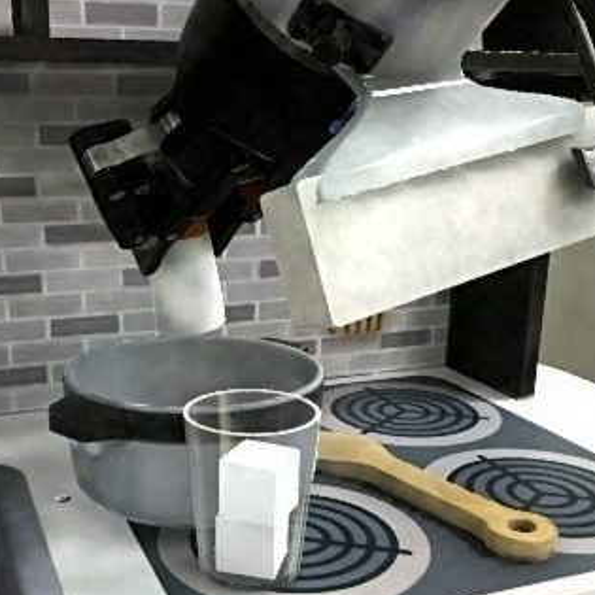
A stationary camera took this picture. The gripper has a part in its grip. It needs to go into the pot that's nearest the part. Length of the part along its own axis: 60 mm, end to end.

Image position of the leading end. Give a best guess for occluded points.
(191, 325)
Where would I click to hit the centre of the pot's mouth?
(194, 366)
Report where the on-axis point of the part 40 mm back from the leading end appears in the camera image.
(179, 245)
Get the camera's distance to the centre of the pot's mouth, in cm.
41.5 cm
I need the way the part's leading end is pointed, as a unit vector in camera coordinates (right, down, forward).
[0.12, 0.93, 0.35]
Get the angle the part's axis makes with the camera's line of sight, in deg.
72 deg
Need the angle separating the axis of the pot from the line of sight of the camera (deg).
73 deg
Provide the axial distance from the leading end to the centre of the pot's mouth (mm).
18 mm
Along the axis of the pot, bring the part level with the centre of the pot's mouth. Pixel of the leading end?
(191, 360)
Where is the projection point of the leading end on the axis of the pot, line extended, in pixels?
(193, 330)
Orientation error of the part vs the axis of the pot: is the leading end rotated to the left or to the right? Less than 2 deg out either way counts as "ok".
right
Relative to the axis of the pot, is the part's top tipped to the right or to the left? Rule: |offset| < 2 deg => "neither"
left
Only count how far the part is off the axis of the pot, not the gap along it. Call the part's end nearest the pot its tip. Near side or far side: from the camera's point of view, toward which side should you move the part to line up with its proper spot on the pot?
Near side
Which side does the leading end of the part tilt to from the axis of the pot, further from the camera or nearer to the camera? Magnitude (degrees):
further, 4 deg
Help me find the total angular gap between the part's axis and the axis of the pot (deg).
9 deg
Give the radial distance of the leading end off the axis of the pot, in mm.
10 mm
